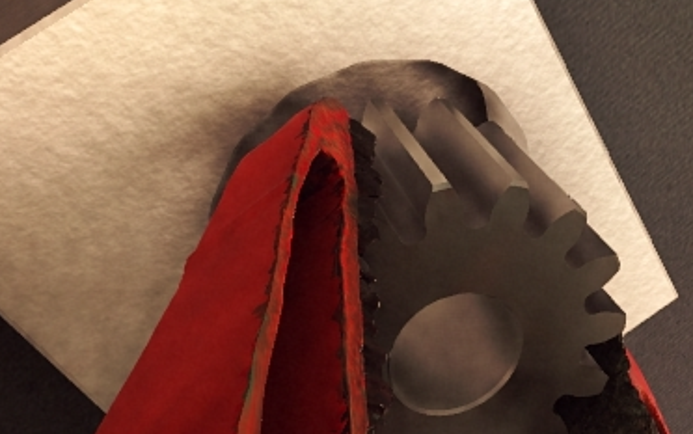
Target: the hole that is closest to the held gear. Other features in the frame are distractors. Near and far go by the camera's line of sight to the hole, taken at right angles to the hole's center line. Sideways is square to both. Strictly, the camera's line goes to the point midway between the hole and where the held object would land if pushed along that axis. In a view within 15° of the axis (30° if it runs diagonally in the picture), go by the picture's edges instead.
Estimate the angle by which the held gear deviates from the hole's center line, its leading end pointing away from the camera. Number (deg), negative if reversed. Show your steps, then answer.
Leading end at [391, 243]
20 mm back along its center line: [440, 328]
If it were straight, that would be at [444, 334]
The difference has a component of 6.7 px towards the camera
At about 6.57 px/mm, that's 6.7 / 6.57 = 1.0 mm
Its back end leans asin(1.0 / 20) = 3° that way, so its leading end points away from the camera
So: 3
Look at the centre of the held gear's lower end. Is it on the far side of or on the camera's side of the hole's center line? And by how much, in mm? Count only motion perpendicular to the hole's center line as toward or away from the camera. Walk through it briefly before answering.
Leading end at [391, 243], hole at [380, 215]
Gap along the axis ≈ 2.5 mm
Pushed straight in, it lands at [386, 233]
Its miss has a component of 18.2 px away from the camera
Scale that way ≈ 6.07 px/mm
Offset = 18.2 / 6.07 = 3.0 mm
So: 3.0 mm to the far side
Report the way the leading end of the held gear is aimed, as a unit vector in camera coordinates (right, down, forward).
[-0.32, -0.34, 0.88]
